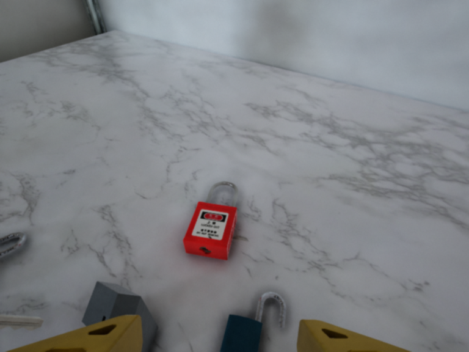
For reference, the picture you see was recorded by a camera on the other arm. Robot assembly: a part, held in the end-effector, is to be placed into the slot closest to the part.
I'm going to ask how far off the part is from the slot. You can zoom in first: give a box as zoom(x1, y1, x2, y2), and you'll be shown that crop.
zoom(0, 162, 190, 352)
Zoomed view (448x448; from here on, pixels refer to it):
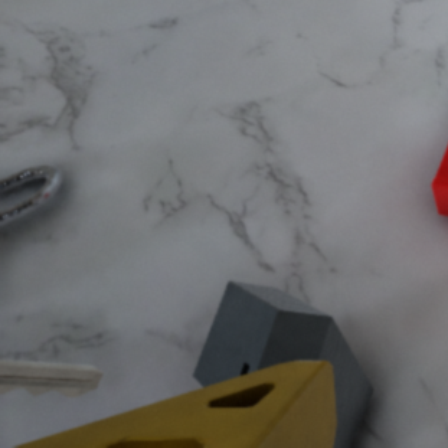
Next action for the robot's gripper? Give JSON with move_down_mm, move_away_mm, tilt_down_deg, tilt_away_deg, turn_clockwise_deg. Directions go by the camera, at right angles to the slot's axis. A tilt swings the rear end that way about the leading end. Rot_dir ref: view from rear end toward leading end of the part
{"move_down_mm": -1.3, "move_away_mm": 3.7, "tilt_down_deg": 0, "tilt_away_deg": 1, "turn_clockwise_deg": -9}
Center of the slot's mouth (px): (241, 380)
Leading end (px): (99, 380)
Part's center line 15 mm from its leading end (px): (10, 376)
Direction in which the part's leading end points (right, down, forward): [0.67, 0.39, 0.63]
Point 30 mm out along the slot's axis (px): (99, 373)
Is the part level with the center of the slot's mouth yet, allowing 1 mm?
No
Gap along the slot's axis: 30.5 mm
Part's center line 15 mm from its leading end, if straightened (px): (9, 376)
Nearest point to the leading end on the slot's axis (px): (96, 372)
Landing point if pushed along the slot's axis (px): (246, 387)
